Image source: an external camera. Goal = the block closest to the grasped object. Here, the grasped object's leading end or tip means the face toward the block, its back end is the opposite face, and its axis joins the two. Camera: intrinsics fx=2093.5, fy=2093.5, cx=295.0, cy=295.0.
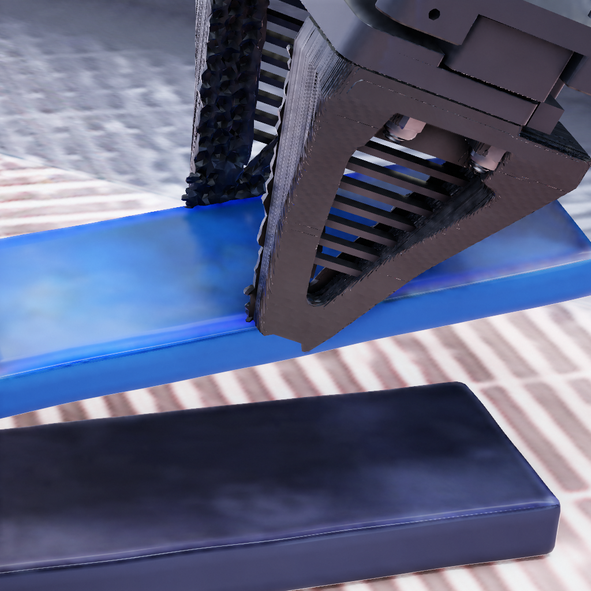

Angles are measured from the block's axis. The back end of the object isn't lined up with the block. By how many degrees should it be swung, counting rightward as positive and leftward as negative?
+4.6°

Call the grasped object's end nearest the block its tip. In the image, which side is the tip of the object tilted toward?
Right

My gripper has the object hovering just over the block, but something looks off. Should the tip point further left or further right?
Further left.

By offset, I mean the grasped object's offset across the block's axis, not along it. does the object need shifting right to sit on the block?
no

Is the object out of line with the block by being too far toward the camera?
No

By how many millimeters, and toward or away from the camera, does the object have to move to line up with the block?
1.9 mm toward the camera.

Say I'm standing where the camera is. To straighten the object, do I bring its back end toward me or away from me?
Away
